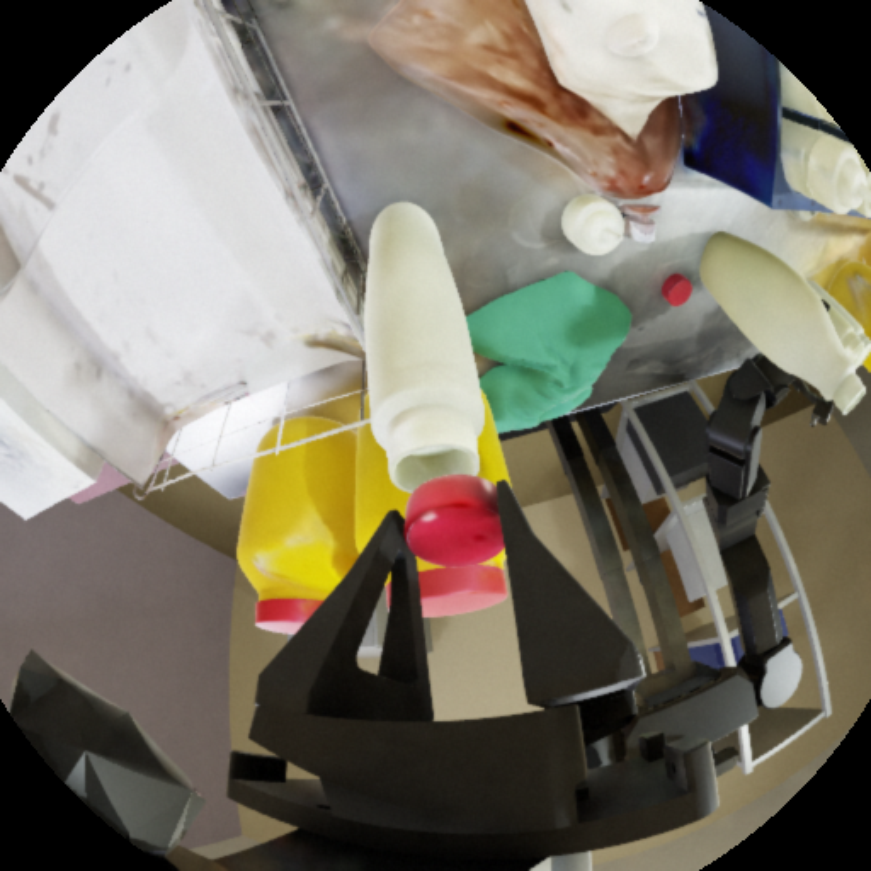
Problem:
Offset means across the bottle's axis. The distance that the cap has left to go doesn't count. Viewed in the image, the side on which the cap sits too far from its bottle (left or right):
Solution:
Right

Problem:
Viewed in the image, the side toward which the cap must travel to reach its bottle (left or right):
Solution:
Left

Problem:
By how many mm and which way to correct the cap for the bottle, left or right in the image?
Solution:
6 mm left

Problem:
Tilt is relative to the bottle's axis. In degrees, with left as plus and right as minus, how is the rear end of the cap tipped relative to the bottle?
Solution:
+6°

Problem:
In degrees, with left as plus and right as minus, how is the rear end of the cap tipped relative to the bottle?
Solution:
+6°

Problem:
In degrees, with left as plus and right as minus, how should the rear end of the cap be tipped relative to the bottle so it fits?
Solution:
-6°

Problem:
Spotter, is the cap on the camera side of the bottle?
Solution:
No

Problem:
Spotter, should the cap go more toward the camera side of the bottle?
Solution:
Yes

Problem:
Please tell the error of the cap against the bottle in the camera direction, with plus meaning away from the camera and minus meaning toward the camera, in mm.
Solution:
+15 mm

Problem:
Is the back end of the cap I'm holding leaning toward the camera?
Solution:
Yes.

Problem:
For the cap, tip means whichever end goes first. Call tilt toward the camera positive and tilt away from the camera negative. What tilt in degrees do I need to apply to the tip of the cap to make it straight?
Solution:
+16°

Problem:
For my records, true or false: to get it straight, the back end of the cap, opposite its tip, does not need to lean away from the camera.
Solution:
False
